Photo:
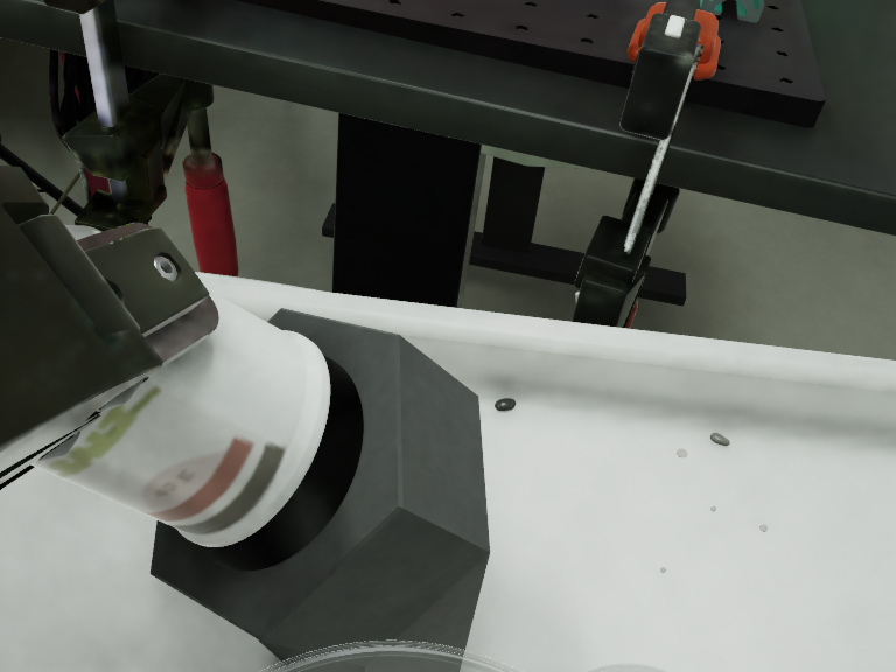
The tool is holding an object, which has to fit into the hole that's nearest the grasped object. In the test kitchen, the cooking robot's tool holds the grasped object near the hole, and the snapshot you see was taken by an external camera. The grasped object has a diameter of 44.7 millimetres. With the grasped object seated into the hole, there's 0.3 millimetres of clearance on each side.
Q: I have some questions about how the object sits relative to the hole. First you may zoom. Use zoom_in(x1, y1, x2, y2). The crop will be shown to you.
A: zoom_in(50, 242, 480, 672)
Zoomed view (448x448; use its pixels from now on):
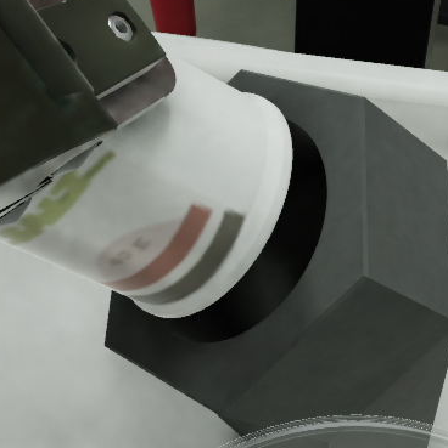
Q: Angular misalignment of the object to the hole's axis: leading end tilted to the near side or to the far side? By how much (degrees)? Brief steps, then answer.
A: If it were straight, the object would be seen about 49° from end-on
It's seen about 58° from end-on
Its rear end leans 58 - 49 = 9° to the far side, so its leading end points to the near side
=> Near side, 9°
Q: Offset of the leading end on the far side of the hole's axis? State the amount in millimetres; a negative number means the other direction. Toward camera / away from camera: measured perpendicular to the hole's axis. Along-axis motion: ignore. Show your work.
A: Leading end at [211, 204], hole at [229, 223]
Gap along the axis ≈ 3.9 mm
Pushed straight in, it lands at [225, 211]
Its miss has a component of 9.5 px to the far side
Scale that way ≈ 3.56 px/mm
Offset = 9.5 / 3.56 = 2.7 mm
=> 2.7
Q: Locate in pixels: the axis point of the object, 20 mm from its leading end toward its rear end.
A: [123, 161]
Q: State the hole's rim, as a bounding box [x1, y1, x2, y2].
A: [141, 115, 327, 342]
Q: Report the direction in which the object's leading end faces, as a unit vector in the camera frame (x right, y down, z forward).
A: [0.63, 0.45, 0.63]
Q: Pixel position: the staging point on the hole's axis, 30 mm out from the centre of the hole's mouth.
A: [109, 164]
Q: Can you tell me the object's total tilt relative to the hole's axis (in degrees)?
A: 10°
